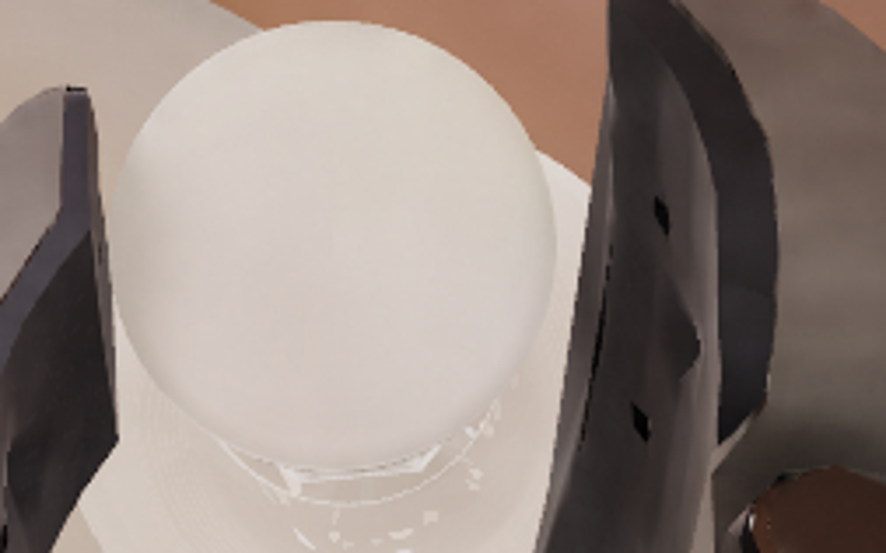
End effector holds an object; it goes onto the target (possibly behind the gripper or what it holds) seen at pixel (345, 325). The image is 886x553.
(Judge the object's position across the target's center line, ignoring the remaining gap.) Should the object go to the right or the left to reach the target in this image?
The right
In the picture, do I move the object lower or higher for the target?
Move it lower in the picture.
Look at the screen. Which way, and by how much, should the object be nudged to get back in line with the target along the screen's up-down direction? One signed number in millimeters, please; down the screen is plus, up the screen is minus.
+4.4 mm
